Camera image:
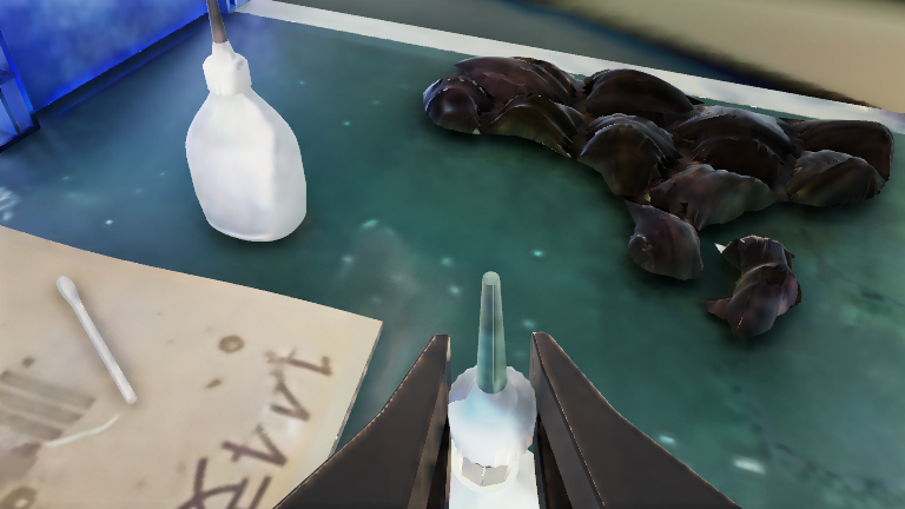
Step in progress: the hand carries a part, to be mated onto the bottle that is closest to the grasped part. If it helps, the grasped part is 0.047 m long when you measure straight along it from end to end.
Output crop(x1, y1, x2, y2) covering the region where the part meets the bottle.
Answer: crop(300, 219, 590, 509)
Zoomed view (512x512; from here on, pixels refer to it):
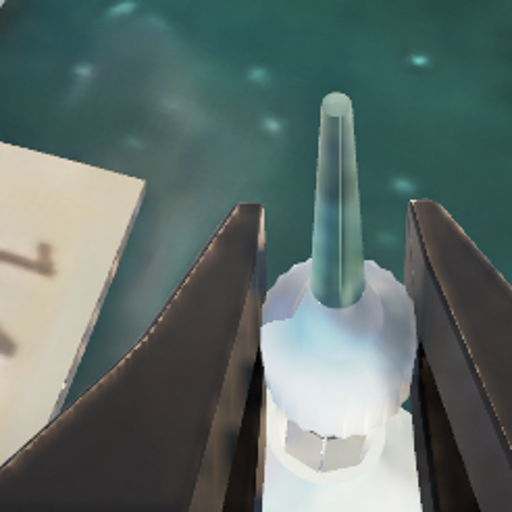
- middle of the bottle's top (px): (332, 390)
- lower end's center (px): (338, 363)
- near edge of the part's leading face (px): (326, 438)
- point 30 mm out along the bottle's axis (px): (360, 226)
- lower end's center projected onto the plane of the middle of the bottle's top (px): (330, 409)
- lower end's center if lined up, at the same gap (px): (340, 344)
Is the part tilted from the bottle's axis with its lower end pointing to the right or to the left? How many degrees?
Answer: 4 deg right
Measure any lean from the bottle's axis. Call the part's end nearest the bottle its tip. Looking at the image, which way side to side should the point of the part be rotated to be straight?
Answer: Left
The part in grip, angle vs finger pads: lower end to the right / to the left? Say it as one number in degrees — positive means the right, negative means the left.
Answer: 1
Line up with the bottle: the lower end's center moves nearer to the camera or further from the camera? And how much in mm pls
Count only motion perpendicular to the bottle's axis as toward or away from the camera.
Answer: 2.5 mm further
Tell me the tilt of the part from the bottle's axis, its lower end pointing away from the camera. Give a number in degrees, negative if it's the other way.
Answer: 9
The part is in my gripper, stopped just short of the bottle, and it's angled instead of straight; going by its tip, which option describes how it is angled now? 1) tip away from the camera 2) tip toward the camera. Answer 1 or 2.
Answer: 1
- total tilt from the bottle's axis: 10 deg
